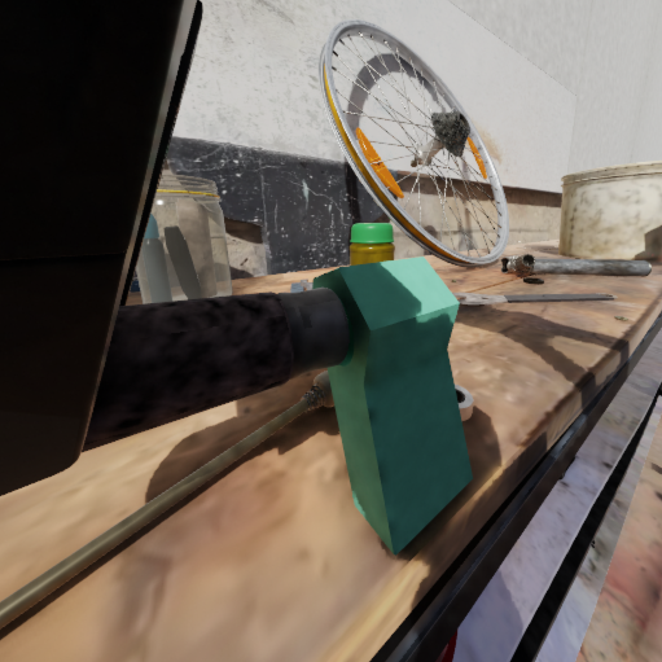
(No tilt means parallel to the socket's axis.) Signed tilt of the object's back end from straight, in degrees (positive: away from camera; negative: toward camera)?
-4°

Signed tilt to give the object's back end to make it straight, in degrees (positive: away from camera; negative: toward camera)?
+4°

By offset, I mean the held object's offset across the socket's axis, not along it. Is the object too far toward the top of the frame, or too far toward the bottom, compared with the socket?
Too far toward the top

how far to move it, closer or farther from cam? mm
farther, 6.0 mm

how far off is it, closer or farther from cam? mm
closer, 6.0 mm

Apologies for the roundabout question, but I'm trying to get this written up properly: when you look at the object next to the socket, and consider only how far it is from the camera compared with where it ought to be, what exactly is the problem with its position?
It's too close to the camera

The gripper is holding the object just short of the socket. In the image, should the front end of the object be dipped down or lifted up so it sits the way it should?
up
